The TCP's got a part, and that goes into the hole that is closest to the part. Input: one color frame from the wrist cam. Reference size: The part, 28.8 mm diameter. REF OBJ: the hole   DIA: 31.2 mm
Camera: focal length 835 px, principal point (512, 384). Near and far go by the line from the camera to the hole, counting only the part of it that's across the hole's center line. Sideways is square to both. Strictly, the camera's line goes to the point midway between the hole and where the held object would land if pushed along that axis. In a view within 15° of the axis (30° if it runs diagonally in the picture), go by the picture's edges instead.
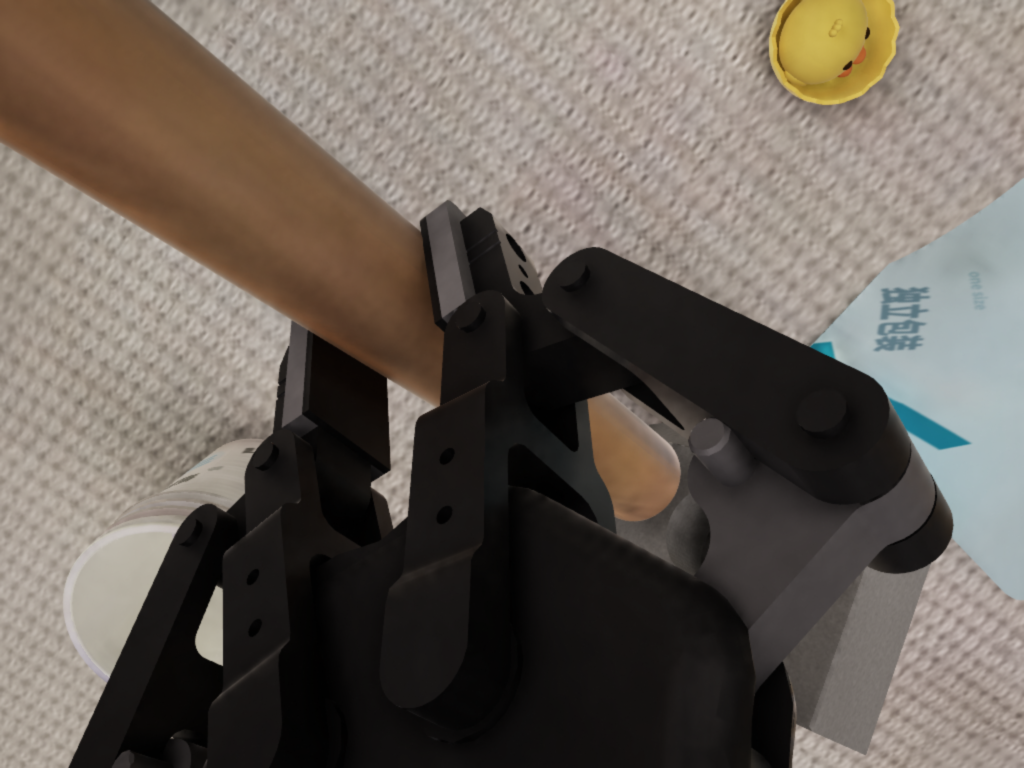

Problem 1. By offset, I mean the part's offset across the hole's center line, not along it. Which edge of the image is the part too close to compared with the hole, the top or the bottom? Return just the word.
top
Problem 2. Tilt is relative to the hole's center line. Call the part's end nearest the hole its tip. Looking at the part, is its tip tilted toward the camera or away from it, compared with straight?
away
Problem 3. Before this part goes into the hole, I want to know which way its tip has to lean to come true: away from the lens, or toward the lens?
Toward the lens
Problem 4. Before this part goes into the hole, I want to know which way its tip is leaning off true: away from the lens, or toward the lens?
Away from the lens
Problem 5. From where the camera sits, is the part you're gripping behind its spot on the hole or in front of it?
Behind
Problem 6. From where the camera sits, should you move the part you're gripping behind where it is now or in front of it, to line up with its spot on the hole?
In front
